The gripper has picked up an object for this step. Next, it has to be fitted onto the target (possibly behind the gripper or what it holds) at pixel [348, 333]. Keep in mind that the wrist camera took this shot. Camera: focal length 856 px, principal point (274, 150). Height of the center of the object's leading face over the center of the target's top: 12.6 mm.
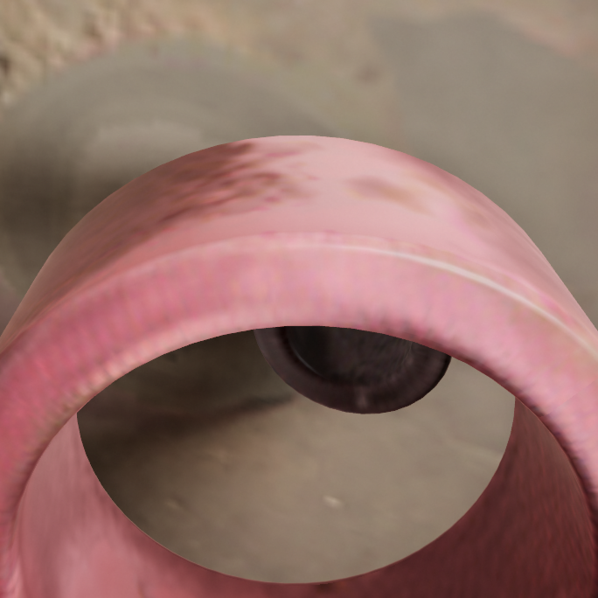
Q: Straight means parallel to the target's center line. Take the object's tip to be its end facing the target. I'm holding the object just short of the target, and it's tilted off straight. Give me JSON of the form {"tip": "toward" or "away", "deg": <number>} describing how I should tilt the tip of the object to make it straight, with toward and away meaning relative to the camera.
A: {"tip": "toward", "deg": 11}

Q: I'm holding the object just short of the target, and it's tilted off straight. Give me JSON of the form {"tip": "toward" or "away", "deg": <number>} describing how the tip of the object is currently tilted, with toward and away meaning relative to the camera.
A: {"tip": "away", "deg": 11}

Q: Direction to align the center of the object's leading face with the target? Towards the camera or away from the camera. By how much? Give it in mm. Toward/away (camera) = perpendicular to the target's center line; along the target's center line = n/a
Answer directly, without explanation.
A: 3.5 mm towards

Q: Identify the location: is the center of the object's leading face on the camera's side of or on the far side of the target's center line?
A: Far side
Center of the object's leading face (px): (295, 405)
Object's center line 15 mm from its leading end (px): (298, 487)
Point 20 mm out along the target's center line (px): (313, 436)
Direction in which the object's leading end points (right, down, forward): [0.00, -0.30, 0.95]
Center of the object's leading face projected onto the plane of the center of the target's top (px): (318, 344)
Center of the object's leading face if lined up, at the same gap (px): (327, 394)
